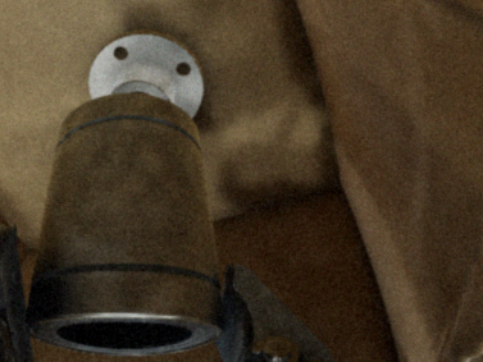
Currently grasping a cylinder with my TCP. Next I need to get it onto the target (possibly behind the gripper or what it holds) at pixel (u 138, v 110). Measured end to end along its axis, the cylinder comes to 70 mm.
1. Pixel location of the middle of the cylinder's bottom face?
(128, 144)
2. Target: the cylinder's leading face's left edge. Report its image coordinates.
(58, 135)
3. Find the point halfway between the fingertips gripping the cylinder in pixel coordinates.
(121, 280)
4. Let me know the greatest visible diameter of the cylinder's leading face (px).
140
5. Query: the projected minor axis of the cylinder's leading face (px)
93
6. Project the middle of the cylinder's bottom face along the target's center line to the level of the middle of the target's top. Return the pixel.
(139, 107)
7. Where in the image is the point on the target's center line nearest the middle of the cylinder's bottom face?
(128, 148)
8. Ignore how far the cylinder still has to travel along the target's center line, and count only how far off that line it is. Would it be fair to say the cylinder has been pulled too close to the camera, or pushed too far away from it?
pulled
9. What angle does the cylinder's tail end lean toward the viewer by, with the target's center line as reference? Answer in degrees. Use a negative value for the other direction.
-10.4
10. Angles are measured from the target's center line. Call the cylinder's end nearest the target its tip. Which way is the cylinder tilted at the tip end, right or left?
Left
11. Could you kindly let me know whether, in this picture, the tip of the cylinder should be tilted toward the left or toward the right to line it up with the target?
The tip should be tilted toward the right.
